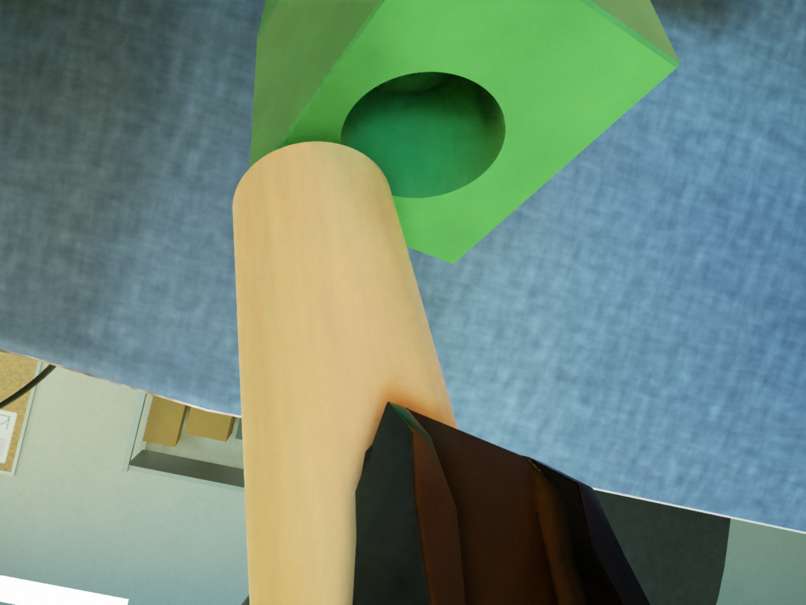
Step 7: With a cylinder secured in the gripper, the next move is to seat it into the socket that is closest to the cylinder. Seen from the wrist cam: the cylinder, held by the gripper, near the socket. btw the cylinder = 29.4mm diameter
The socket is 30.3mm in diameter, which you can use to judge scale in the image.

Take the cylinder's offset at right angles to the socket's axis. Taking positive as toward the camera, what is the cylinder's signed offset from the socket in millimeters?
-8.2 mm
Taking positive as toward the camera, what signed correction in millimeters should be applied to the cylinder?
+8.2 mm
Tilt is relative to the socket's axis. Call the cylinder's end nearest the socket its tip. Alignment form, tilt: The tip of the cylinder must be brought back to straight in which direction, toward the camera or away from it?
The tip must be brought back 8° toward the camera.
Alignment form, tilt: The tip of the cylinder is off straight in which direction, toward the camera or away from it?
The tip is off straight by 8° away from the camera.
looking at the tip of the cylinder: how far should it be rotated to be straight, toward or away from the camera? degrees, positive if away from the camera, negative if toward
-8°
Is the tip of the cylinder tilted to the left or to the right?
The tip is tilted to the left.
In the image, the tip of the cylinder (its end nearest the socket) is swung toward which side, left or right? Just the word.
left
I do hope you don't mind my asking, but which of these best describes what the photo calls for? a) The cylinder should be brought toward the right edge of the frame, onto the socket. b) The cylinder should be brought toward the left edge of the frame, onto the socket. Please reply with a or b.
a
